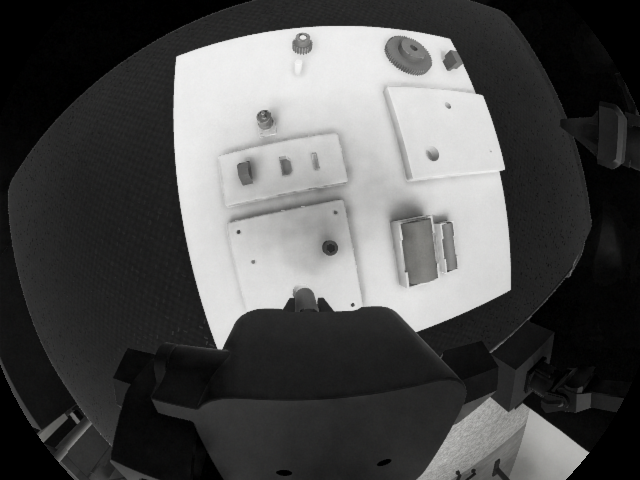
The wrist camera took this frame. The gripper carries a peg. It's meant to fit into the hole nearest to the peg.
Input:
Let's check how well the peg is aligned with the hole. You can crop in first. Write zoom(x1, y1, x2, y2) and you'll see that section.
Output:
zoom(250, 240, 350, 340)
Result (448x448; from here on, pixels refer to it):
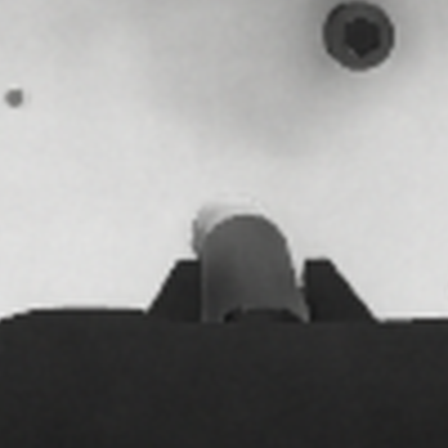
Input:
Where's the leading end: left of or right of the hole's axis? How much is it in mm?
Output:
right, 2.1 mm
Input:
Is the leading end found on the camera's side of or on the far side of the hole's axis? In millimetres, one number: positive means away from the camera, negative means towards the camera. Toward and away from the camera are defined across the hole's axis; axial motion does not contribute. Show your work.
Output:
Leading end at (245, 255), hole at (232, 236)
Gap along the axis ≈ 24.6 mm
Pushed straight in, it lands at (240, 220)
Its miss has a component of 14.4 px towards the camera
Scale that way ≈ 4.62 px/mm
Offset = 14.4 / 4.62 = 3.1 mm
Final answer: -3.1
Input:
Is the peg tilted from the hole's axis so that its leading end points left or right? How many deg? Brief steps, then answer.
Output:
Leading end at (245, 255)
30 mm back along its center line: (253, 311)
If it were straight, that would be at (253, 310)
The difference has a component of 0.0 px left
At about 6.37 px/mm, that's 0.0 / 6.37 = 0.0 mm
Its rear end leans asin(0.0 / 30) = 0° that way
Final answer: 0°
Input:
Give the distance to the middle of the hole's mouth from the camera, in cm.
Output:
22.2 cm
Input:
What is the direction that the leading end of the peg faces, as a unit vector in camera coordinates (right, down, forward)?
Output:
[-0.10, -0.06, 0.99]
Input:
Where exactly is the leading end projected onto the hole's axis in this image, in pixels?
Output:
(236, 272)
